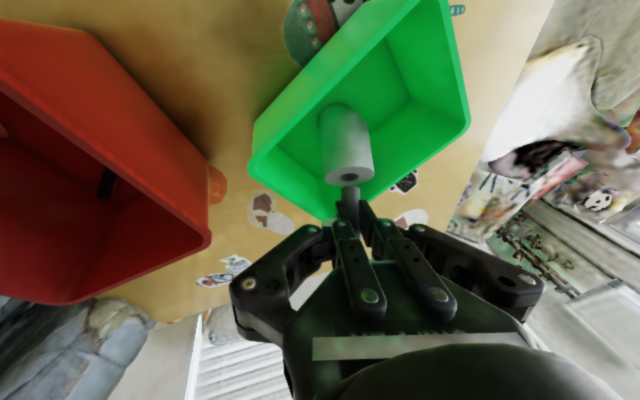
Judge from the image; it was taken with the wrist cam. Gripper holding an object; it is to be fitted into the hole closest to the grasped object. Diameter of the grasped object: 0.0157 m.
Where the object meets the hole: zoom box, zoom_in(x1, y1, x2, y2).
zoom_in(300, 150, 400, 250)
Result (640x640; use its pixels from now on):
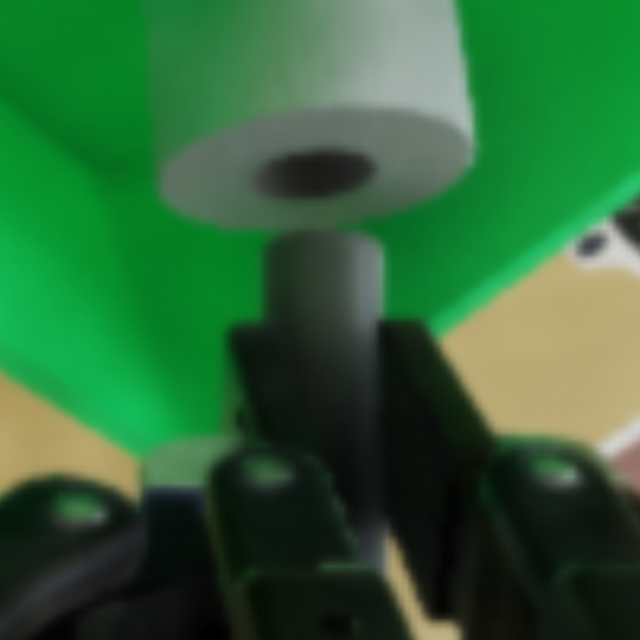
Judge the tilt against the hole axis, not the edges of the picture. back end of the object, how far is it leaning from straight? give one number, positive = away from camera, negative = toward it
+5°
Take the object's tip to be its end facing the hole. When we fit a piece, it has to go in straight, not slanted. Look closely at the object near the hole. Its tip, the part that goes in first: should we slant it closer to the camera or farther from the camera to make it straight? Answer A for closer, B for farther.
B
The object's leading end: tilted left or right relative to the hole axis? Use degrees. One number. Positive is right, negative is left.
5
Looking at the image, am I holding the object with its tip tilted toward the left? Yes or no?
No
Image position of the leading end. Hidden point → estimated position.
[320, 239]
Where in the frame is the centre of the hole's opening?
[313, 175]
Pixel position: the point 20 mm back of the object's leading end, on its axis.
[322, 388]
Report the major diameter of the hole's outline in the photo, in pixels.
128 px
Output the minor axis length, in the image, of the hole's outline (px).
48 px
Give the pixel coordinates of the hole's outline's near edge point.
[310, 150]
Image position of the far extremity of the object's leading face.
[322, 253]
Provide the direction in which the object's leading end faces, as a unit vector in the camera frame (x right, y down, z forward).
[0.01, -0.98, 0.18]
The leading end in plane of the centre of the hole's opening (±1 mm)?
No
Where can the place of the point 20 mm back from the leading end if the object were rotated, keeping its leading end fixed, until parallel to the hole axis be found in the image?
[335, 385]
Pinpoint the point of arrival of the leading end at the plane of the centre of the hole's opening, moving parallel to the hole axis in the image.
[314, 182]
